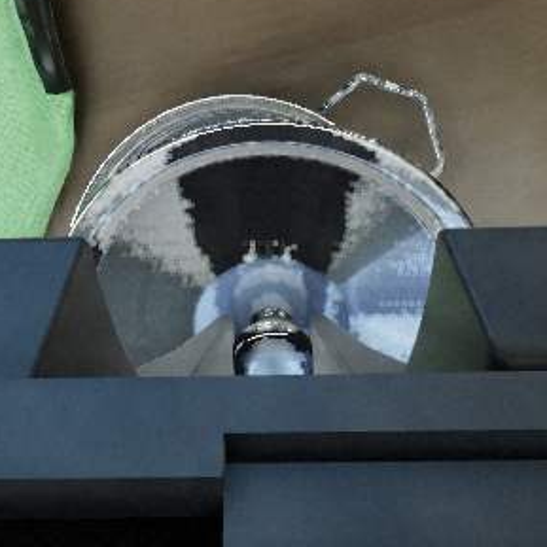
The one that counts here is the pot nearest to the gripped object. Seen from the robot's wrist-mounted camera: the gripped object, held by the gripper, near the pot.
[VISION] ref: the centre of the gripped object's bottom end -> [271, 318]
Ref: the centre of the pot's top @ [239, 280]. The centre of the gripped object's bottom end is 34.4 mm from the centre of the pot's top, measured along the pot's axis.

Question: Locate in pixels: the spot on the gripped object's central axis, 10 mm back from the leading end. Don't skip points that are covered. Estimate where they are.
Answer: [272, 354]
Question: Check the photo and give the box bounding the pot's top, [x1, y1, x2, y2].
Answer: [60, 96, 421, 489]
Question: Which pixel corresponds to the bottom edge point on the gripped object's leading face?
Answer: [271, 495]
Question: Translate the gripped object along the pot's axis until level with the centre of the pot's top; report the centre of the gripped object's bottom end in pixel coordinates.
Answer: [270, 275]
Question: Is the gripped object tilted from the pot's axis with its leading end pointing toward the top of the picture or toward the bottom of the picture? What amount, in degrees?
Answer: 24.3° up
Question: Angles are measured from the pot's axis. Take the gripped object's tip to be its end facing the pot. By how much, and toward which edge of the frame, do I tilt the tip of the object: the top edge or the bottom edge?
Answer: 24.3° toward the bottom edge
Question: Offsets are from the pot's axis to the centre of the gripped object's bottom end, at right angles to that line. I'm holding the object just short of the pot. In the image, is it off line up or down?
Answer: up
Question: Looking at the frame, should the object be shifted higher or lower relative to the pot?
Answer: Lower
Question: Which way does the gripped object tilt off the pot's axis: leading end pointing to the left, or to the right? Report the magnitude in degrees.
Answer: 0.8° left
